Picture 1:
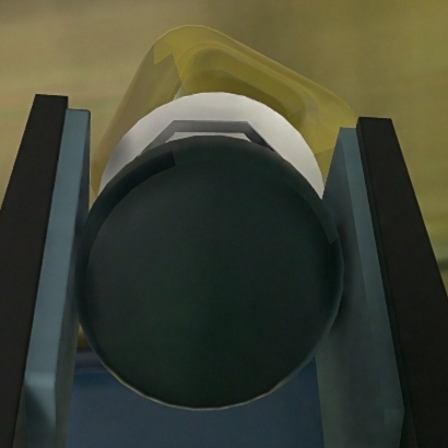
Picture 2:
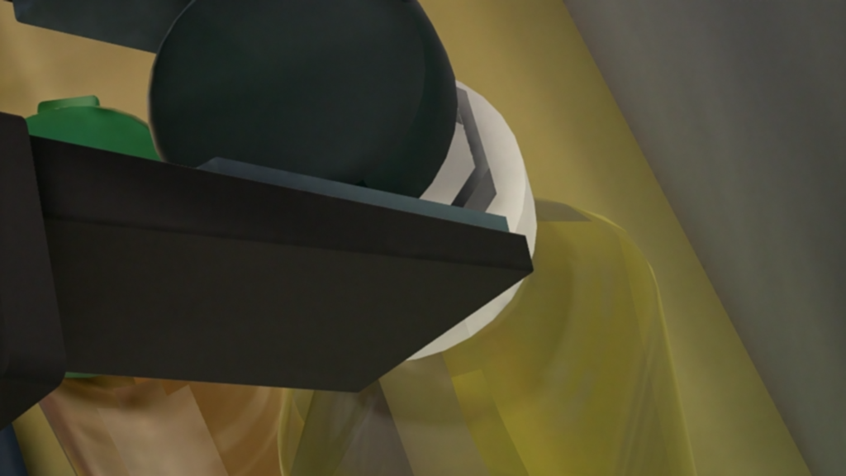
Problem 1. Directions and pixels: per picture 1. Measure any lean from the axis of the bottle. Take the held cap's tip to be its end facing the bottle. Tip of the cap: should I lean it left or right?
Right.
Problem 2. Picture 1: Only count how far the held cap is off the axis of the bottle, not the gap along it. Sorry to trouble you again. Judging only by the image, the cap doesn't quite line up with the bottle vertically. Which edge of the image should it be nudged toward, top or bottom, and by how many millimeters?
Top, 4.2 mm
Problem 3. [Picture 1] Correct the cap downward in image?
No
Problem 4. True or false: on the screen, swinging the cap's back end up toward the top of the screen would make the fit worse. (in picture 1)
False
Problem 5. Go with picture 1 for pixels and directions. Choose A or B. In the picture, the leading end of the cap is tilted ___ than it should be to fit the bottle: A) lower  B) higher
B
